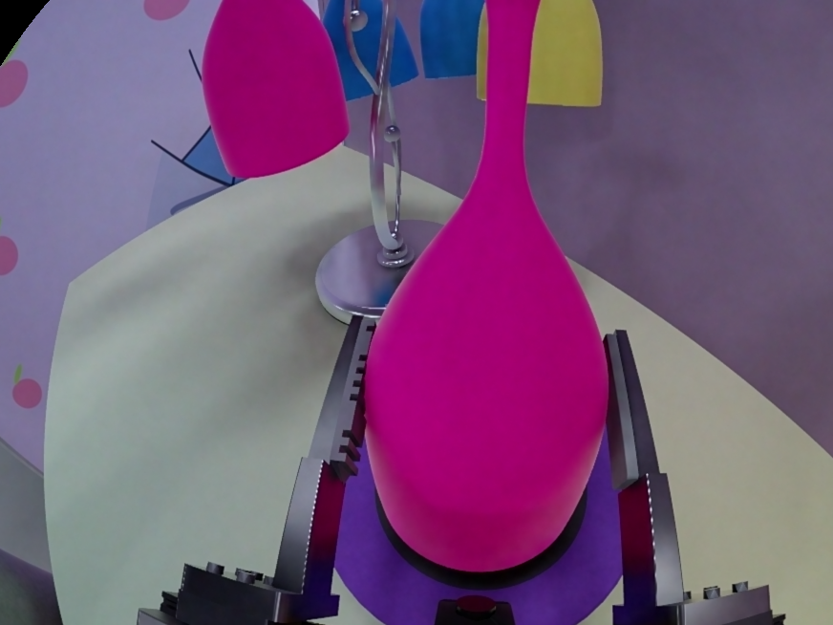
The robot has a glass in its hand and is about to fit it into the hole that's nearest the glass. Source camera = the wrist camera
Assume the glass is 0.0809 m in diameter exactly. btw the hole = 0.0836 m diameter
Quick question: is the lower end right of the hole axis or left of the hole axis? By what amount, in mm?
left, 1.7 mm

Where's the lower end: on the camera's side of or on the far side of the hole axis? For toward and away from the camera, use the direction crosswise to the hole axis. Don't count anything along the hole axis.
camera's side

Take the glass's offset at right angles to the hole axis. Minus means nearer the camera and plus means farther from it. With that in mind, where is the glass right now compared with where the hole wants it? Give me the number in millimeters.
-4.6 mm

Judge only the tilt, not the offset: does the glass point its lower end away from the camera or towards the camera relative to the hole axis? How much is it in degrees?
towards, 7.1°

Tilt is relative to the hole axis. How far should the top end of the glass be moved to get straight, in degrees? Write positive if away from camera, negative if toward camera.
-7.1°

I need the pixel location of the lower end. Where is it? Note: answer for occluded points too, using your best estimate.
(478,478)

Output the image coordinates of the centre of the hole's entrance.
(481,483)

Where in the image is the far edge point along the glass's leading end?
(484,404)

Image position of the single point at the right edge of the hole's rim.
(572,487)

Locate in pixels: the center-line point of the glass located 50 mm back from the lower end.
(484,397)

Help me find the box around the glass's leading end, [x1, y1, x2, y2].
[380, 404, 574, 571]

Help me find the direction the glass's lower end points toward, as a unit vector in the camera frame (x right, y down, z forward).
[-0.03, 0.72, 0.69]

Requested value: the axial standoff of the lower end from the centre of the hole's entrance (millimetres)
16.4 mm

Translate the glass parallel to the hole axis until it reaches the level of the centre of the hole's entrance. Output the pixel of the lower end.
(477,492)

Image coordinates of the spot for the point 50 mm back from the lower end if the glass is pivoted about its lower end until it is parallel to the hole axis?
(482,413)

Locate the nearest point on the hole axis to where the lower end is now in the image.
(483,468)
